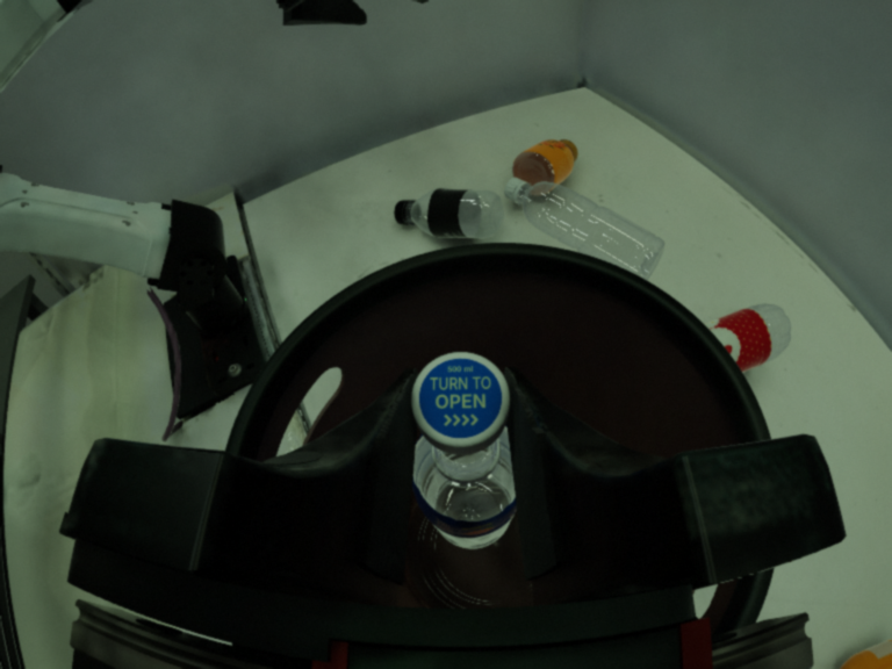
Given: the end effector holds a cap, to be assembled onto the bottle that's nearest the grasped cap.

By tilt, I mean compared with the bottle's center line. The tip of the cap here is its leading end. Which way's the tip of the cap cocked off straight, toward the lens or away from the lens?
Away
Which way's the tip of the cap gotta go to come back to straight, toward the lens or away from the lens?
Toward
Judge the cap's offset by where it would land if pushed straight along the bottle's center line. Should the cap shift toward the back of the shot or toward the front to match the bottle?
Toward the back
